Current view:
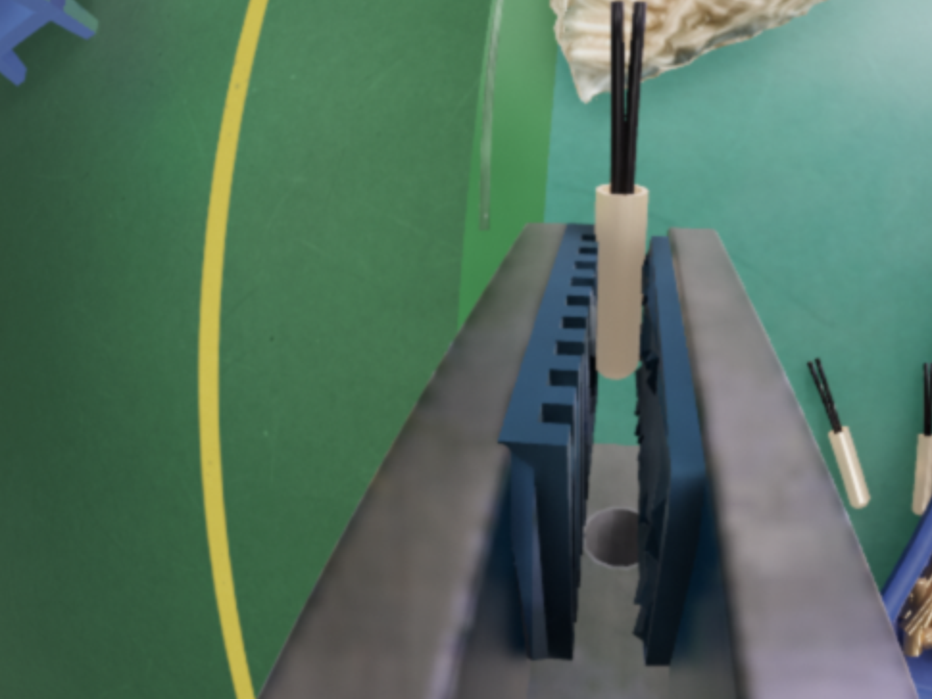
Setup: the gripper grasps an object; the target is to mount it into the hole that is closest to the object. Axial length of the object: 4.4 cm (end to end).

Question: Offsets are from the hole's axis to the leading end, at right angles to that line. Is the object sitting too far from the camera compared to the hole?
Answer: Yes
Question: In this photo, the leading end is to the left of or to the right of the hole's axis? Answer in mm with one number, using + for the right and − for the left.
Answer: -2
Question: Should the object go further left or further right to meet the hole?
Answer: right
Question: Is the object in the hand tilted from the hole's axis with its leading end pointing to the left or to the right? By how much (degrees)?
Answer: Right, 1°
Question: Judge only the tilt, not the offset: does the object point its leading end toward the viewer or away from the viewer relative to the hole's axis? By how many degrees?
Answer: Toward, 6°
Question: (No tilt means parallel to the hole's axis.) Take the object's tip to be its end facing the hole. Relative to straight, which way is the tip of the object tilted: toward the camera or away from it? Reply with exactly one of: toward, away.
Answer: toward
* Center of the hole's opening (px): (620, 536)
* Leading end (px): (615, 371)
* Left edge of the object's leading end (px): (592, 370)
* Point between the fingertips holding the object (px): (617, 317)
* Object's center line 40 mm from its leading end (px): (627, 34)
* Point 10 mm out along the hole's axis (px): (623, 496)
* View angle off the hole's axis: 36°
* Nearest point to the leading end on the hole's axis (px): (633, 383)
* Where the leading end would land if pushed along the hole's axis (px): (606, 524)
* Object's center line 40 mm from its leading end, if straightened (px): (633, 35)
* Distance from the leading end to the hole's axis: 3 mm
